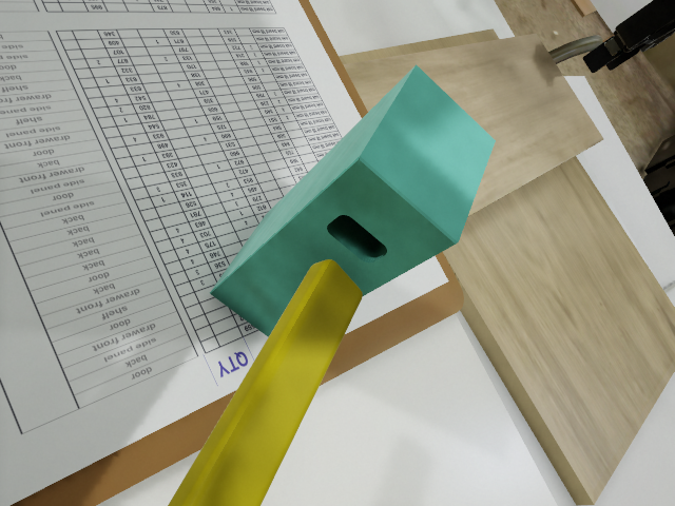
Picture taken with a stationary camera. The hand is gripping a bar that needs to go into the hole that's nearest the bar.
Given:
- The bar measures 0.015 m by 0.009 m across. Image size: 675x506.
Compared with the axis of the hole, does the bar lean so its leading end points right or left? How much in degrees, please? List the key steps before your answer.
Leading end at (339, 277)
50 mm back along its center line: (245, 449)
If it were straight, that would be at (246, 451)
The difference has a component of 1.6 px left
At about 4.87 px/mm, that's 1.6 / 4.87 = 0.3 mm
Its back end leans asin(0.3 / 50) = 0° that way
=> 0 deg
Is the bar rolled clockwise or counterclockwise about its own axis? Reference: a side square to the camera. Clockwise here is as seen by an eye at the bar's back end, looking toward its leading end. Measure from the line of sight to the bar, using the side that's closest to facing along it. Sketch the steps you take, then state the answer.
Across its leading end, its midline runs from (322, 257) to (356, 295)
Square to the camera, that would run from (315, 263) to (364, 290)
So it's rolled about 31° clockwise
=> clockwise
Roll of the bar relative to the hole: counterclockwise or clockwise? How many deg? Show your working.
Across its leading end, its midline runs from (322, 257) to (356, 295)
Matched to the hole, that would run from (318, 259) to (360, 294)
So it's rolled about 13° clockwise
=> clockwise, 13 deg
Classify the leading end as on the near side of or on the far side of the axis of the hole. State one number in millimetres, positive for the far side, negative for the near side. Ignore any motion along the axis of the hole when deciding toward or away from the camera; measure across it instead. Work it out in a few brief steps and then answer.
Leading end at (339, 277), hole at (356, 239)
Gap along the axis ≈ 12.3 mm
Pushed straight in, it lands at (356, 245)
Its miss has a component of 4.9 px to the far side
Scale that way ≈ 2.34 px/mm
Offset = 4.9 / 2.34 = 2.1 mm
=> 2.1
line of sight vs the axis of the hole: 50 deg
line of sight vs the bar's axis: 54 deg
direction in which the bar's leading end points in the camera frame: [0.39, -0.68, 0.62]
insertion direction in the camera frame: [0.38, -0.69, 0.61]
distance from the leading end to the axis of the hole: 2.2 mm
